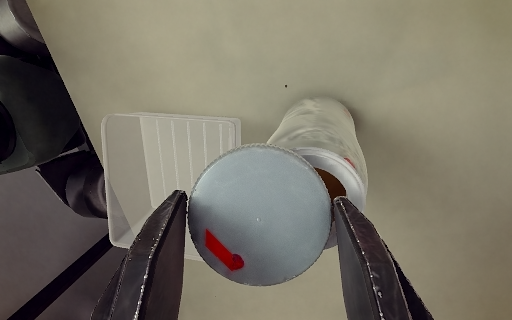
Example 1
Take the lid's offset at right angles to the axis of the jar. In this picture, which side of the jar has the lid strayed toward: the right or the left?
It has strayed toward the left.

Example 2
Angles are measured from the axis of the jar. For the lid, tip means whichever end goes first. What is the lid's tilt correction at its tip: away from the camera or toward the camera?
The tip needs 16° toward the camera.

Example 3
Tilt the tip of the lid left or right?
Right
